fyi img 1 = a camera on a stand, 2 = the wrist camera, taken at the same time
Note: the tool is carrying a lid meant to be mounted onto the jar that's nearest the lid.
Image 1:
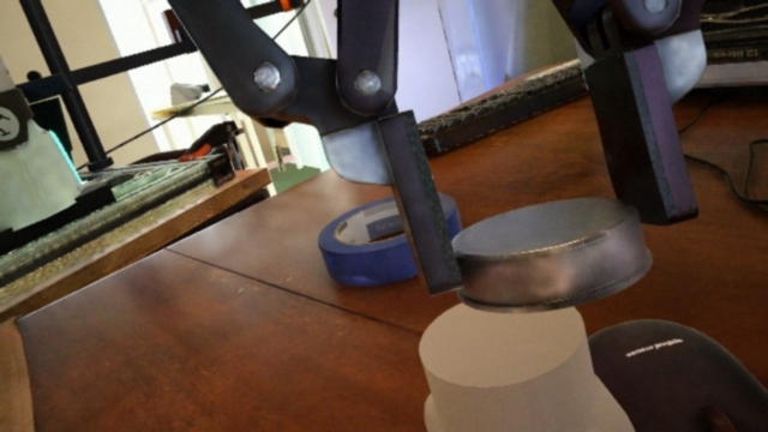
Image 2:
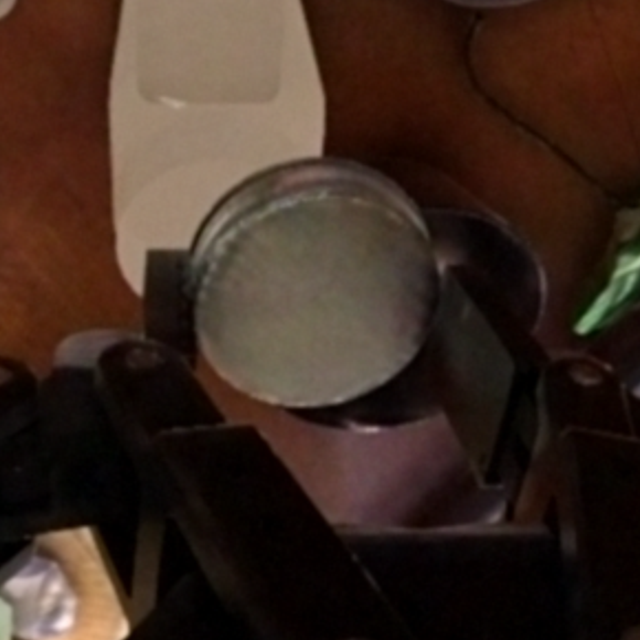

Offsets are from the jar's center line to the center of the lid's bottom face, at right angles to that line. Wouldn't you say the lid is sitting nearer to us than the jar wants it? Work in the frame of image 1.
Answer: No
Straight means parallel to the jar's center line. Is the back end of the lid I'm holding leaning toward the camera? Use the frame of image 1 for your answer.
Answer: No.
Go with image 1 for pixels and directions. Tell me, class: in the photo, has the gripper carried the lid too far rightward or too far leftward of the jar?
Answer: It has carried it too far rightward.
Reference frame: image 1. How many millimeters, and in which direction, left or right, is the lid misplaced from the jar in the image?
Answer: 14.2 mm, right
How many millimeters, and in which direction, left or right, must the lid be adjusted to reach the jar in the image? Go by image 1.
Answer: 14.2 mm, left
